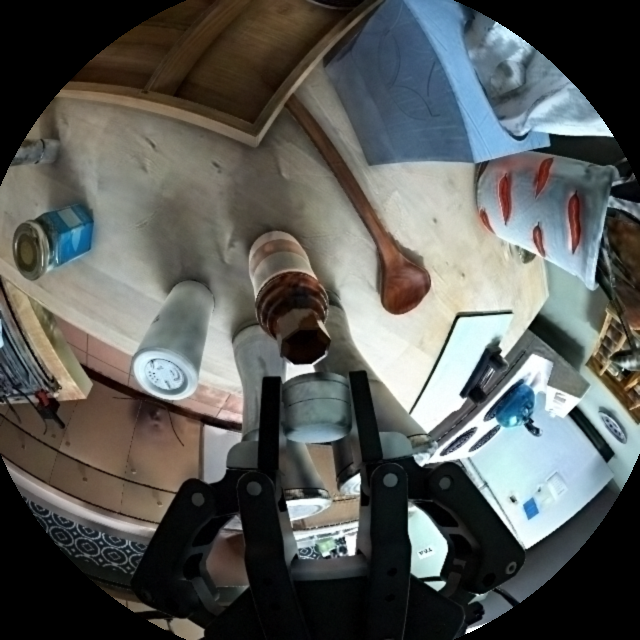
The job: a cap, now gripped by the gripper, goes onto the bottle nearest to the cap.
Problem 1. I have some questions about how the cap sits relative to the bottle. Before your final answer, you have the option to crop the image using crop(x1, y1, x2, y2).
crop(230, 290, 380, 440)
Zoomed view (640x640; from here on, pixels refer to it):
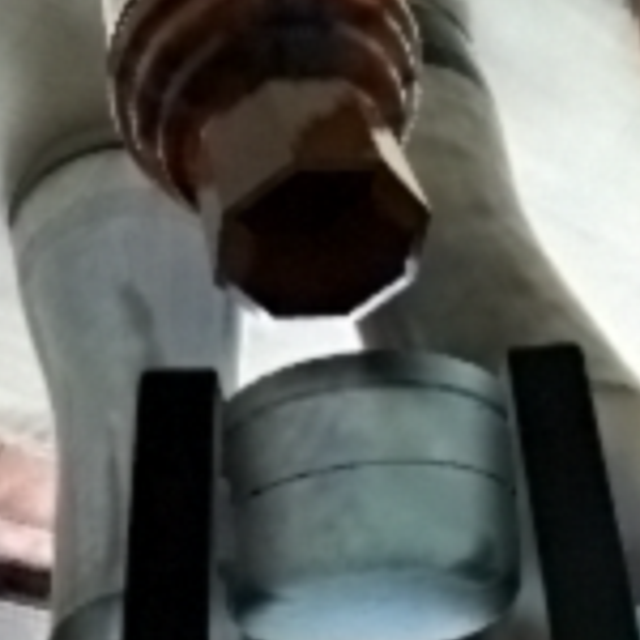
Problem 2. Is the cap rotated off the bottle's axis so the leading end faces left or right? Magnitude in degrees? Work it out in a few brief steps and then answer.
Leading end at (364, 423)
20 mm back along its center line: (377, 615)
If it were straight, that would be at (420, 588)
The difference has a component of 51.5 px left
At about 11.34 px/mm, that's 51.5 / 11.34 = 4.5 mm
Its tail end leans asin(4.5 / 20) = 13° that way, so its leading end points right
=> 13° right
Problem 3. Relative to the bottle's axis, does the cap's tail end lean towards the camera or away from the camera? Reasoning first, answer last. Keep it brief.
If it were straight, the cap would be seen about 51° from end-on
It's seen about 63° from end-on
Its tail end leans 63 - 51 = 12° away from the camera, so its leading end points towards the camera
=> away
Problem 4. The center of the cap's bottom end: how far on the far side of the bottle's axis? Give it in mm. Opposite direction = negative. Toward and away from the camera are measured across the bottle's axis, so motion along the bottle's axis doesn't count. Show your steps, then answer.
Leading end at (364, 423), bottle at (323, 248)
Gap along the axis ≈ 18.0 mm
Pushed straight on, it lands at (325, 305)
Its miss has a component of 55.2 px away from the camera
Scale that way ≈ 6.78 px/mm
Offset = 55.2 / 6.78 = 8.1 mm
=> 8.1
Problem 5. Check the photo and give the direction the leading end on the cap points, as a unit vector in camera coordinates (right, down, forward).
[-0.06, -0.72, 0.69]
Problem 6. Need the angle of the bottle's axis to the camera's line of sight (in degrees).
40
